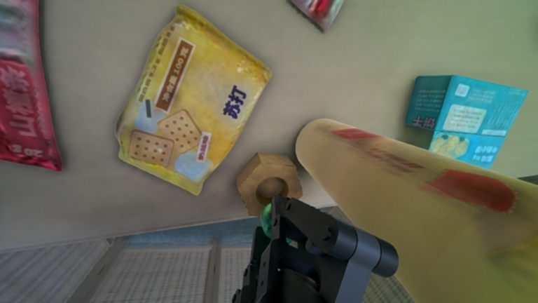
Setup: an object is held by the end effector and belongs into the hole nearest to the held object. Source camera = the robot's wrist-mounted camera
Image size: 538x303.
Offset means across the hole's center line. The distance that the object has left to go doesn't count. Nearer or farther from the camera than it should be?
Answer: farther
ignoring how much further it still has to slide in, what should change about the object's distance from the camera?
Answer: make it closer
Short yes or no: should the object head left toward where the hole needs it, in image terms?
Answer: No
